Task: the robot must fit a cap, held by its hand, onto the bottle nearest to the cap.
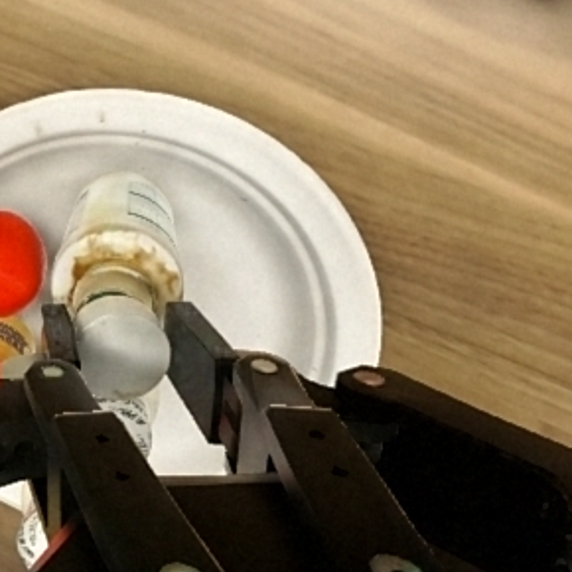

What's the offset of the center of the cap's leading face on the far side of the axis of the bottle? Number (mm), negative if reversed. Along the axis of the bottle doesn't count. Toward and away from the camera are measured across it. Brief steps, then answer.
Leading end at (113, 339), bottle at (112, 321)
Gap along the axis ≈ 5.4 mm
Pushed straight on, it lands at (114, 330)
Its miss has a component of 8.7 px to the far side
Scale that way ≈ 3.01 px/mm
Offset = 8.7 / 3.01 = 2.9 mm
Final answer: +2.9
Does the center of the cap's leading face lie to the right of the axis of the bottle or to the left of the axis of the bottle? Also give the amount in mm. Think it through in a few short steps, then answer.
Leading end at (113, 339), bottle at (112, 321)
Gap along the axis ≈ 5.4 mm
Pushed straight on, it lands at (114, 330)
Its miss has a component of 2.5 px right
Scale that way ≈ 3.52 px/mm
Offset = 2.5 / 3.52 = 0.7 mm
Final answer: 0.7 mm right
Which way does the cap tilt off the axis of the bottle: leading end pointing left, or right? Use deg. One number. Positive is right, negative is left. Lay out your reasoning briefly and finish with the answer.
Leading end at (113, 339)
10 mm back along its center line: (121, 356)
If it were straight, that would be at (111, 358)
The difference has a component of 9.4 px right
At about 3.83 px/mm, that's 9.4 / 3.83 = 2.5 mm
Its back end leans asin(2.5 / 10) = 14° that way, so its leading end points left
Final answer: -14
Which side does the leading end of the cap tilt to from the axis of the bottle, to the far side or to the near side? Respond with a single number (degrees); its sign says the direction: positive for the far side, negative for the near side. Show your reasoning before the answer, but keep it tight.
Leading end at (113, 339)
10 mm back along its center line: (121, 356)
If it were straight, that would be at (111, 358)
The difference has a component of 3.3 px to the near side
At about 3.2 px/mm, that's 3.3 / 3.2 = 1.0 mm
Its back end leans asin(1.0 / 10) = 6° that way, so its leading end points to the far side
Final answer: +6
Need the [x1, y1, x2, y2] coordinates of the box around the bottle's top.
[75, 288, 150, 353]
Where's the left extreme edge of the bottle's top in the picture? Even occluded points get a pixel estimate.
(75, 316)
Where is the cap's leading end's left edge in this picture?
(65, 338)
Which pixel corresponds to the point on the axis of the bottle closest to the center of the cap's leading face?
(111, 330)
